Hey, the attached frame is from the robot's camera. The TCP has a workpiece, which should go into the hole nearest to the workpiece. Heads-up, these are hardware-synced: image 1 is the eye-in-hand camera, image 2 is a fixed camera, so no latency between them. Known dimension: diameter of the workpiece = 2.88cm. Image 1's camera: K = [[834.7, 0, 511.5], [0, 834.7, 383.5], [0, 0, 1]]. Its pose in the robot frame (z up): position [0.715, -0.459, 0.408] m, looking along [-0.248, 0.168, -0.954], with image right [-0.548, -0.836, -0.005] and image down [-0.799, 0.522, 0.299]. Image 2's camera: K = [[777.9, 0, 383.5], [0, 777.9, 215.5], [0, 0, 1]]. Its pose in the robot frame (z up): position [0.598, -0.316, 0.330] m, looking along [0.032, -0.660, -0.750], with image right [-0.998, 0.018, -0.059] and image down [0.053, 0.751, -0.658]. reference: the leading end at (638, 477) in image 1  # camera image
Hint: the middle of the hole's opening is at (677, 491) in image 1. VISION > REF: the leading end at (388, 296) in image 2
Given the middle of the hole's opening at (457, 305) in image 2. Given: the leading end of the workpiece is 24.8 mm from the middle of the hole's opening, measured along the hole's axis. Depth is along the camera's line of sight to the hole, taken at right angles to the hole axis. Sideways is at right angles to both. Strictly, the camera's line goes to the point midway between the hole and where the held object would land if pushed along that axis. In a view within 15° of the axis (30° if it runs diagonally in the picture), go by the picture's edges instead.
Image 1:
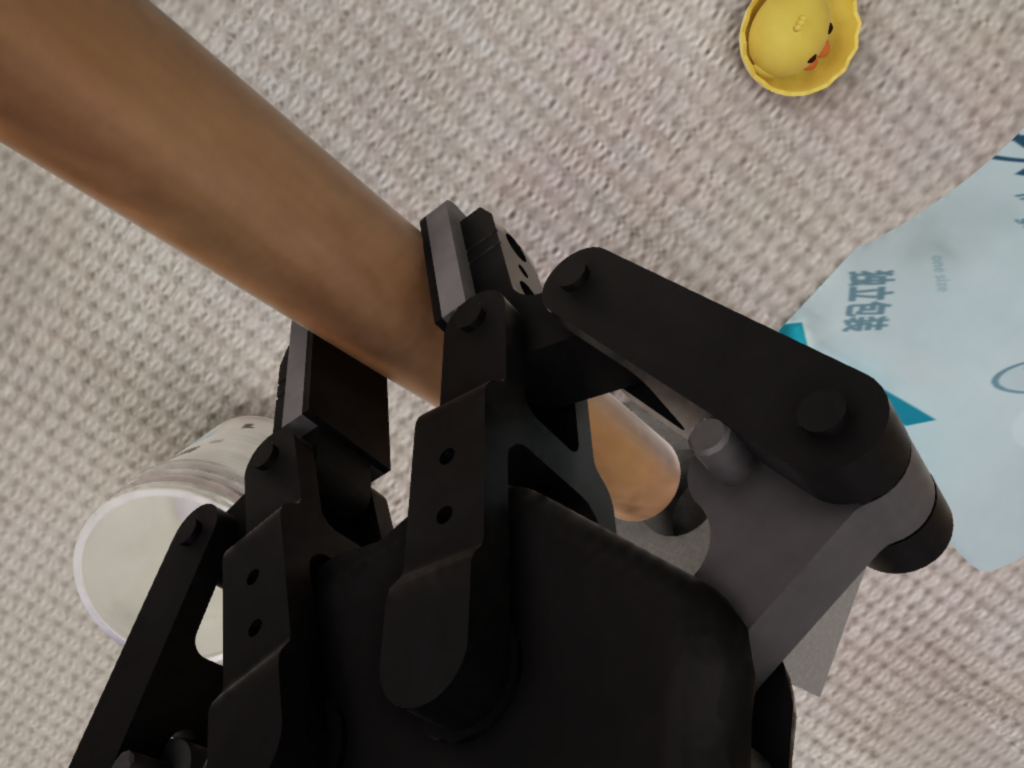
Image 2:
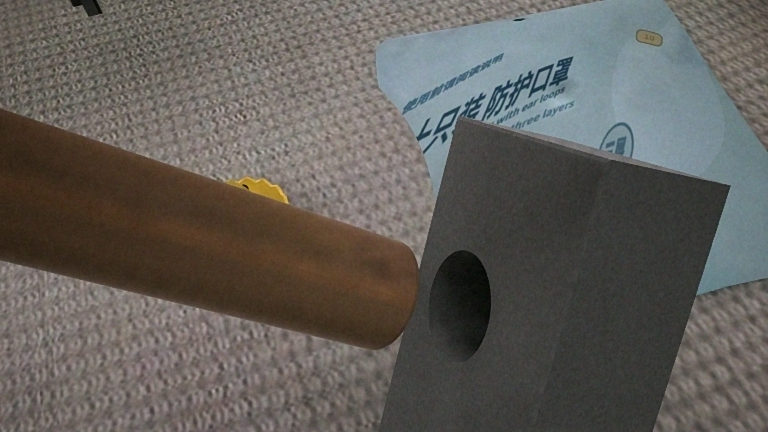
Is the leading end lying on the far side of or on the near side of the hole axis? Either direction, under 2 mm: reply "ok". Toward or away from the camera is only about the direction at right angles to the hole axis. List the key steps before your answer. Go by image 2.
Image 2: leading end at (388, 296), hole at (457, 305)
Image 1: leading end at (638, 477), hole at (677, 491)
Let g be the gap along the axis, d the offset away from image 2's camera, and s the offset downward in image 2
s ≈ -0.9 mm
In image 2 it looks 18.0 mm out along the axis: 0.84 g + 0.55 d = 18.0
In image 1 it looks 3.6 mm across the axis (down is positive): -0.83 d + 0.56 s = 3.6
Solving: g = 24.7 mm, d = -4.9 mm
=> Near side
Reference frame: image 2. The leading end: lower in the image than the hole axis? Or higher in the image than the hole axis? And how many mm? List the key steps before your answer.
Leading end at (388, 296), hole at (457, 305)
Gap along the axis ≈ 24.8 mm
Pushed straight in, it lands at (468, 303)
Its miss has a component of 3.4 px toward the top of the picture
Scale that way ≈ 3.65 px/mm
Offset = 3.4 / 3.65 = 0.9 mm
=> 0.9 mm higher
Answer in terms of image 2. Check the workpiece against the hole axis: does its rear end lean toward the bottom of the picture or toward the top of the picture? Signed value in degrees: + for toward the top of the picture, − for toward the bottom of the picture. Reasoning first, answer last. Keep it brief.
Leading end at (388, 296)
50 mm back along its center line: (208, 244)
If it were straight, that would be at (196, 277)
The difference has a component of 34.1 px toward the top of the picture
At about 4.42 px/mm, that's 34.1 / 4.42 = 7.7 mm
Its rear end leans asin(7.7 / 50) = 9° that way, so its leading end points toward the bottom of the picture
=> +9
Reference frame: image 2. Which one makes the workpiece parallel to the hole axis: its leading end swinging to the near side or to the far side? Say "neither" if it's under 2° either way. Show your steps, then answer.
If it were straight, the workpiece would be seen about 62° from end-on
It's seen about 57° from end-on
Its rear end leans 62 - 57 = 5° to the near side, so its leading end points to the far side
=> Near side
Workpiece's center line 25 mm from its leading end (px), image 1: (604, 452)
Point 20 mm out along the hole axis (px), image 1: (646, 469)
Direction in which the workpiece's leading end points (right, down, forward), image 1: [0.52, 0.38, 0.76]
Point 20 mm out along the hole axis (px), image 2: (394, 300)
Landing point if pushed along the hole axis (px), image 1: (678, 505)
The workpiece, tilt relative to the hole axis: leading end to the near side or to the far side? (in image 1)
Far side
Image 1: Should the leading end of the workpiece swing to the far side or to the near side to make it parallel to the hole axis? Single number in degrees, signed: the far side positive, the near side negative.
-10
